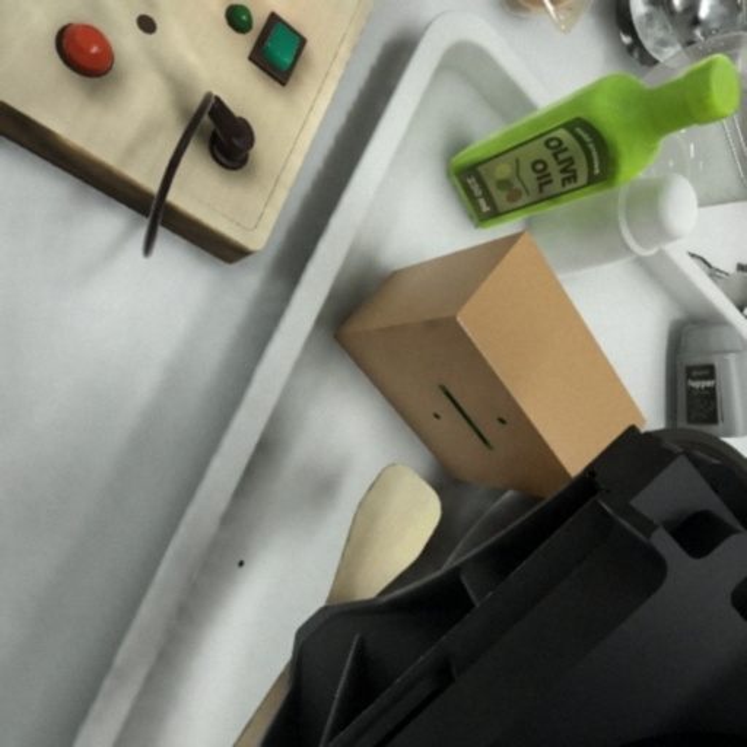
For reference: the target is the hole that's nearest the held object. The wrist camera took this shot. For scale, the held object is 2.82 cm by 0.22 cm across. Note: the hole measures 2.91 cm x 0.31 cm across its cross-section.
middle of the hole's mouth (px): x=466, y=418
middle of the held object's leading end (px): x=421, y=478
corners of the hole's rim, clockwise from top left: x=443, y=391, x=448, y=391, x=489, y=444, x=484, y=443
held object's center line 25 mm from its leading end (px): x=384, y=537
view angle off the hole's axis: 64.8 degrees
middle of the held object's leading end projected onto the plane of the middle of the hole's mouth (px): x=467, y=415

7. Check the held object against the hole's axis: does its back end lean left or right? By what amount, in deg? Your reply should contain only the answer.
3.6 degrees right

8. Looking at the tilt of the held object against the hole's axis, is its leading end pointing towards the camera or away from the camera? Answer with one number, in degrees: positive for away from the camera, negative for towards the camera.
5.6

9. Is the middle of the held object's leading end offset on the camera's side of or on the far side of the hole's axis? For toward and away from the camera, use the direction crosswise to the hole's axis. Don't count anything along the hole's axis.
camera's side

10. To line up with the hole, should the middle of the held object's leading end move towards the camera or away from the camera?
away

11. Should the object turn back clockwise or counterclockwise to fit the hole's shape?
clockwise

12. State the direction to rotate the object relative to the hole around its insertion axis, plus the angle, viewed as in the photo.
clockwise, 11.5°
